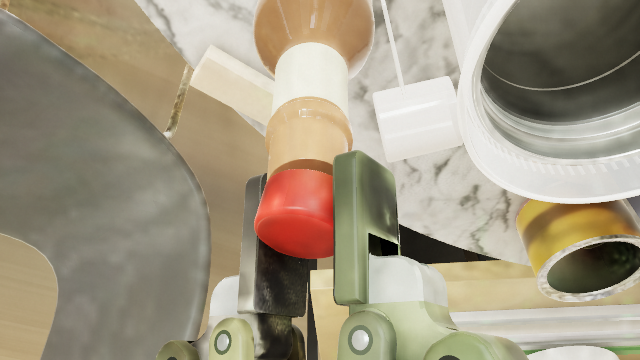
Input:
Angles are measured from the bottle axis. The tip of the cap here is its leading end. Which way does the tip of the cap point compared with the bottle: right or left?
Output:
Right
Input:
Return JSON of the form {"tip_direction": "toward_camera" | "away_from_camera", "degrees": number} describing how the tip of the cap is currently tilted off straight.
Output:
{"tip_direction": "toward_camera", "degrees": 10}
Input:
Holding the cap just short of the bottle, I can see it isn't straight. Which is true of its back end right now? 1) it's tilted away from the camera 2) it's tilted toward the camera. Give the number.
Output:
1
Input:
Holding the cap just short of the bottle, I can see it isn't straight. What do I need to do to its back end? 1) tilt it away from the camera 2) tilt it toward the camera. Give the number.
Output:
2
